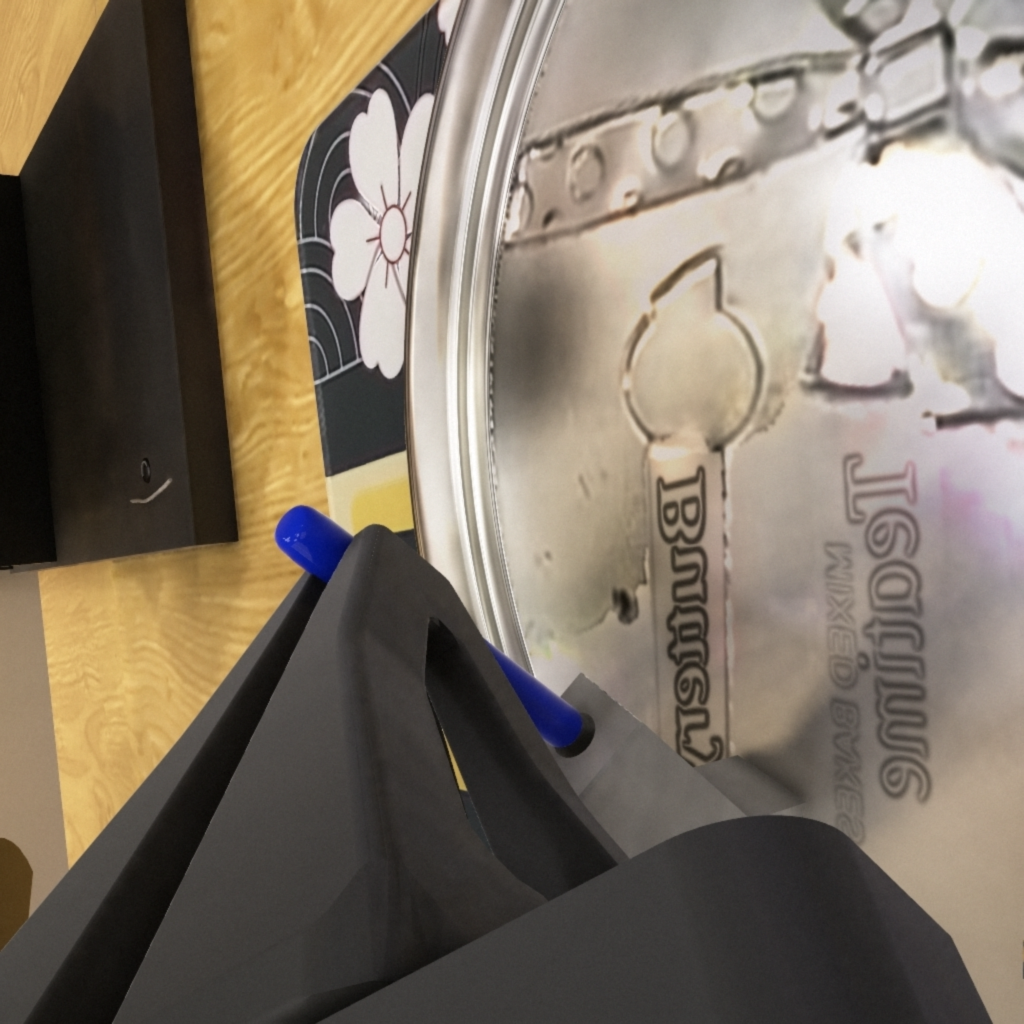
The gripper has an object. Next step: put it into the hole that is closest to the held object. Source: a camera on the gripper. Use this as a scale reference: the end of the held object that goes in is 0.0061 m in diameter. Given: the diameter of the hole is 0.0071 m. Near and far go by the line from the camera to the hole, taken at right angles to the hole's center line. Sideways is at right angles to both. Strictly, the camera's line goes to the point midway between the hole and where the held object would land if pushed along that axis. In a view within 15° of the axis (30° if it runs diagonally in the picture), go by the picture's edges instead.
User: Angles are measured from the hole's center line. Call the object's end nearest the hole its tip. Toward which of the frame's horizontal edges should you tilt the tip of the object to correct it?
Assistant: Toward the bottom edge
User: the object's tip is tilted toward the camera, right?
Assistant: no
